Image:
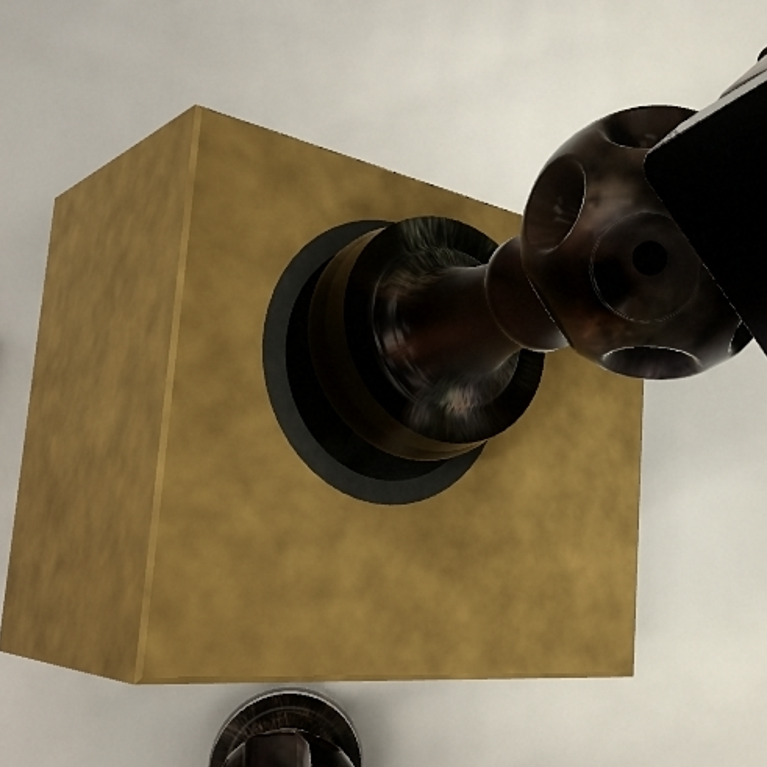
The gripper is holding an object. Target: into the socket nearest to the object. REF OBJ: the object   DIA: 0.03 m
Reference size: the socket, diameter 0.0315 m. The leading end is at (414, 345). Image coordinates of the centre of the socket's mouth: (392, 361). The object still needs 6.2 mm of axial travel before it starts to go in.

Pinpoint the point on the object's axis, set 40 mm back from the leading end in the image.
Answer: (613, 251)
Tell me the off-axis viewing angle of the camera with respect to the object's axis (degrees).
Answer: 33°
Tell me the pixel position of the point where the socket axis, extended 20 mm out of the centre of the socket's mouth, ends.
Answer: (487, 341)
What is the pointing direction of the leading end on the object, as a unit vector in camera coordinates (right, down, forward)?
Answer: [-0.57, 0.19, 0.80]
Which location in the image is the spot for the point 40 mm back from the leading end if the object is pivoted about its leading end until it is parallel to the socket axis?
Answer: (646, 293)
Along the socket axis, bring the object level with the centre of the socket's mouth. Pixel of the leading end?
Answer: (386, 351)
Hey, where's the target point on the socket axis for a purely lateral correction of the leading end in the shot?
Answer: (419, 355)
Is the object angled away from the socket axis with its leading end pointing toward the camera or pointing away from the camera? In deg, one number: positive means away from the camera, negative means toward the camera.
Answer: 4
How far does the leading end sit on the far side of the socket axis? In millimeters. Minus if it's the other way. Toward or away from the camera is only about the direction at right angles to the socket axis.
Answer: 0
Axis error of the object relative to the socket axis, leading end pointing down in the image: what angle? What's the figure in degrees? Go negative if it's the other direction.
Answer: 7
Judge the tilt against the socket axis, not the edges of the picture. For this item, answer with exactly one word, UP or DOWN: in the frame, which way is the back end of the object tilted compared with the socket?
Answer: UP
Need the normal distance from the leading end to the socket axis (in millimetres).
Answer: 2 mm
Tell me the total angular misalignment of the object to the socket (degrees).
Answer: 8°
